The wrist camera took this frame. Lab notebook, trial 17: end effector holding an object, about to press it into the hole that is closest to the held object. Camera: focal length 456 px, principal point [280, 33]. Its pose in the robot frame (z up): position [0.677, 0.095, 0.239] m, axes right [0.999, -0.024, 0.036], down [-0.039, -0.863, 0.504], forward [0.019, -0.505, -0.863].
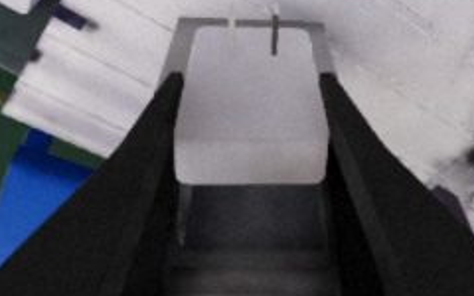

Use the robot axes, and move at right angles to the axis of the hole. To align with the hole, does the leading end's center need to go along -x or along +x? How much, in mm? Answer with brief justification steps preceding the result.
Move right ≈ 2.5 mm, along [1.00, -0.09, 0.02]
Move to the far side ≈ -2.2 mm, along [0.02, 0.00, -1.00]
x: 2.5 × 1.0 + -2.2 × 0.02 = 2.5 mm
So: +x, 2.5 mm
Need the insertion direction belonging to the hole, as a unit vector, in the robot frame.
[-0.09, -1.00, 0.00]
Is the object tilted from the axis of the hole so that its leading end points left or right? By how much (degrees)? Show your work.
Leading end at [251, 113]
20 mm back along its center line: [253, 57]
If it were straight, that would be at [254, 56]
The difference has a component of 0.8 px left
At about 3.66 px/mm, that's 0.8 / 3.66 = 0.2 mm
Its back end leans asin(0.2 / 20) = 1° that way, so its leading end points right
So: right, 1°
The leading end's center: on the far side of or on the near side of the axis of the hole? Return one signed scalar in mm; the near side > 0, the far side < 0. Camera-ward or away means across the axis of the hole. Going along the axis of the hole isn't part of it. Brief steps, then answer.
Leading end at [251, 113], hole at [256, 166]
Gap along the axis ≈ 19.6 mm
Pushed straight in, it lands at [249, 161]
Its miss has a component of 5.1 px to the far side
Scale that way ≈ 2.38 px/mm
Offset = 5.1 / 2.38 = 2.1 mm
So: -2.1
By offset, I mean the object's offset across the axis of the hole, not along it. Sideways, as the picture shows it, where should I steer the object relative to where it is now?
Further right
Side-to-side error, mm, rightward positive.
-2.5 mm
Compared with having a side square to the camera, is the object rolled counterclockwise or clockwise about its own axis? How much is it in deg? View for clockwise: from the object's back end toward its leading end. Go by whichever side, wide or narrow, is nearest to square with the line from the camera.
counterclockwise, 1°
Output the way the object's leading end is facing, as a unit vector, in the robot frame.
[-0.08, -1.00, 0.00]
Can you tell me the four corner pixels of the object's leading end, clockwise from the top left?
[196, 61], [305, 63], [327, 185], [172, 185]
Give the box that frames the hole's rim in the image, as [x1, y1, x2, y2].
[175, 105, 335, 250]
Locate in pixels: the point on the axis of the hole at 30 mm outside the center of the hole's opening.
[261, 90]
